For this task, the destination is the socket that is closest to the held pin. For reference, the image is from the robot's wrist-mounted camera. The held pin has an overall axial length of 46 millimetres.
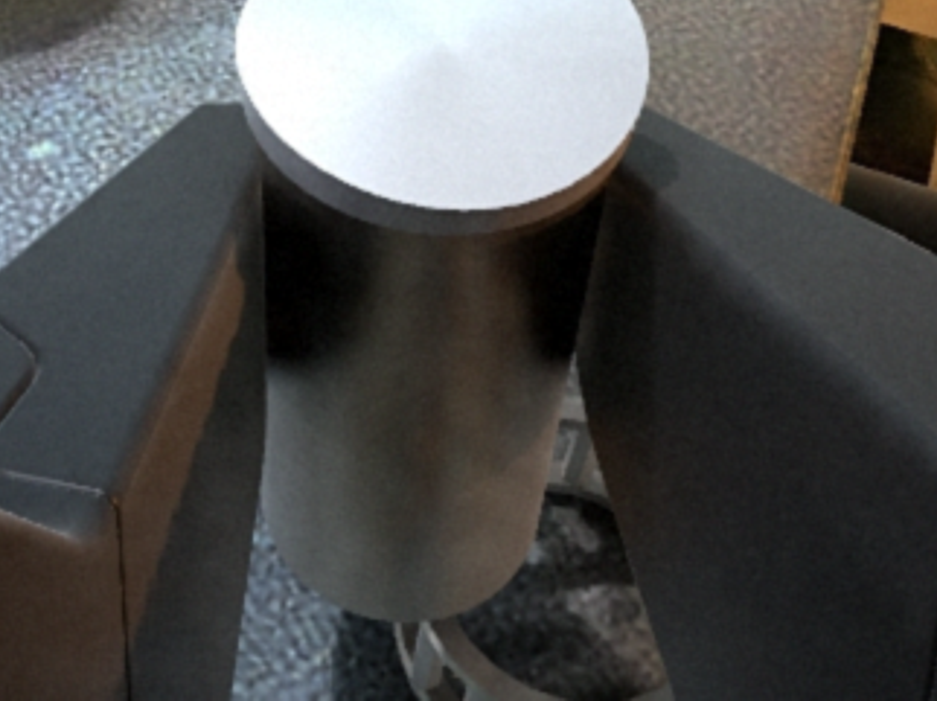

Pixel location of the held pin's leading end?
(399, 493)

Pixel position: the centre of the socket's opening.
(578, 553)

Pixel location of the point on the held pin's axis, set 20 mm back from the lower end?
(414, 329)

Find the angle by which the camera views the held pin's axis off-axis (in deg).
30 degrees

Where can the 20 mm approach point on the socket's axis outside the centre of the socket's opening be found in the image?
(627, 429)

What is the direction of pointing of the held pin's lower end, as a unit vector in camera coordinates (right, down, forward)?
[0.01, 0.72, 0.69]

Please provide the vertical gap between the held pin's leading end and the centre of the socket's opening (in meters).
0.0011 m

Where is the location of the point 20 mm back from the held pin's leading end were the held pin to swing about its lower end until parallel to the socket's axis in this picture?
(420, 362)

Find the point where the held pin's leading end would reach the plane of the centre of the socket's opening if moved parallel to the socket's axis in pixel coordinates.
(398, 500)

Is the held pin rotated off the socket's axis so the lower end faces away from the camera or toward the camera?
toward

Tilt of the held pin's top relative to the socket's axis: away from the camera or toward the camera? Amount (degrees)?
away, 6 degrees

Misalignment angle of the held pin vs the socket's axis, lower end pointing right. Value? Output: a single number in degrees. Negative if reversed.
+3

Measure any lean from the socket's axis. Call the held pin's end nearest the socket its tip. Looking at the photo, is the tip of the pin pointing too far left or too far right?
It's pointing too far right.
